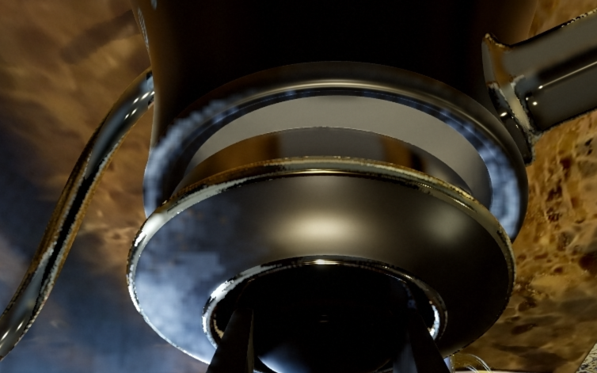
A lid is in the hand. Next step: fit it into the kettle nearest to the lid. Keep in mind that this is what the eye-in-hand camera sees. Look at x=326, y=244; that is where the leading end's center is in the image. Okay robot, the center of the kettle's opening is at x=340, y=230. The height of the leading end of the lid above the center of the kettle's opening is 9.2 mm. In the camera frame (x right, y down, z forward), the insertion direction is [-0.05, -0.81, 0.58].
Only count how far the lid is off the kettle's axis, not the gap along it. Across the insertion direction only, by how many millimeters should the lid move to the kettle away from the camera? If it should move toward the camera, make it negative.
+6.7 mm
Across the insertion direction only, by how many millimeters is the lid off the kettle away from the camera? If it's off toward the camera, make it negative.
-6.7 mm
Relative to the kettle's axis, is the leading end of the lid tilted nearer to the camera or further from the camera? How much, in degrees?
2 degrees further
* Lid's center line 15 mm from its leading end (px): x=326, y=300
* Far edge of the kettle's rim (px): x=339, y=316
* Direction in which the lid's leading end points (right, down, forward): [-0.05, -0.79, 0.61]
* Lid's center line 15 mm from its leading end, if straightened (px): x=326, y=301
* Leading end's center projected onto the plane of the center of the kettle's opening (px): x=327, y=213
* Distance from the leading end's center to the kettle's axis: 7.4 mm
